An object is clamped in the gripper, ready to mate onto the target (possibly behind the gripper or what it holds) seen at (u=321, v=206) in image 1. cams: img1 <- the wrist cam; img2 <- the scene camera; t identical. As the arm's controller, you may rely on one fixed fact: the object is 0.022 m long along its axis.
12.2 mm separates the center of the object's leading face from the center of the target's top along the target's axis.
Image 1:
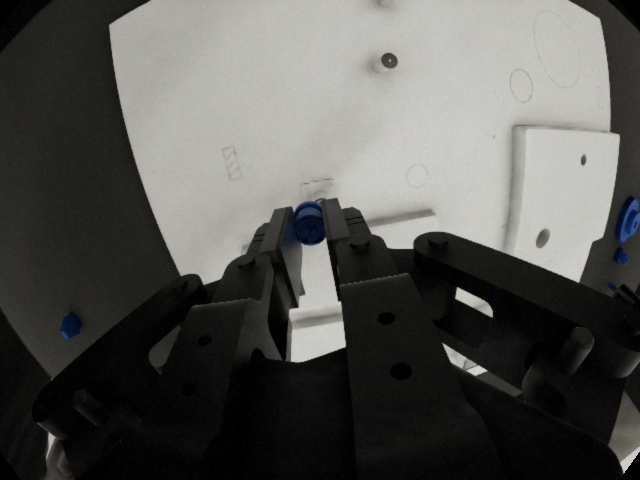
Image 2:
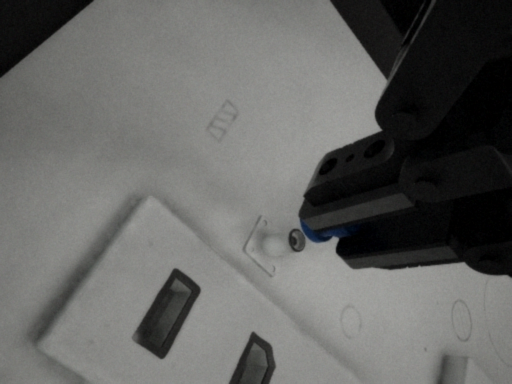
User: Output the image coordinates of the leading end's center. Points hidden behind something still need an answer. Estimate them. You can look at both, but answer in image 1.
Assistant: (310, 216)
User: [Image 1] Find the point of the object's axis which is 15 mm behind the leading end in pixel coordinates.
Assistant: (310, 230)
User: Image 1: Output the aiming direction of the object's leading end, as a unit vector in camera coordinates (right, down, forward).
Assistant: [-0.03, -0.46, 0.89]
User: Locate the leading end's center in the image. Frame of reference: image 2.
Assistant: (314, 221)
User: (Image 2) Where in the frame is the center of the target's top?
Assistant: (297, 240)
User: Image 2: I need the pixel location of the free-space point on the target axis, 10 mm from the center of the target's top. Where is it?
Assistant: (319, 236)
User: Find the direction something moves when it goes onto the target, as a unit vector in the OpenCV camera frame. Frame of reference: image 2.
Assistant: [-0.65, 0.21, 0.73]
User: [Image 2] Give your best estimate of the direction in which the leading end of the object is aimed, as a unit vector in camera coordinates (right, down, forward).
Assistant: [-0.63, 0.22, 0.75]
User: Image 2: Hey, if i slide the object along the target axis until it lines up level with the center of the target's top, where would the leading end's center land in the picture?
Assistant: (288, 227)
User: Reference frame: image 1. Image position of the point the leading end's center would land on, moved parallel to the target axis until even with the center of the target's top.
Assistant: (309, 206)
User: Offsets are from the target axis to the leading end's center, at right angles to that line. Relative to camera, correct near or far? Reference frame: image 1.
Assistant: Far
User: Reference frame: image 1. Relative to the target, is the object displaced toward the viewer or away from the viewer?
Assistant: Toward the viewer
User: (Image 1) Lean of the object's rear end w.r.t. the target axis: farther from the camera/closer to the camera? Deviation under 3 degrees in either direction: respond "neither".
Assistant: neither
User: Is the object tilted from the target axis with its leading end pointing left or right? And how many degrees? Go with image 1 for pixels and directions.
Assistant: 2 degrees right
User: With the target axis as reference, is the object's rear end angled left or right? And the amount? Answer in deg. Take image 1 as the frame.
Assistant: 2 degrees left
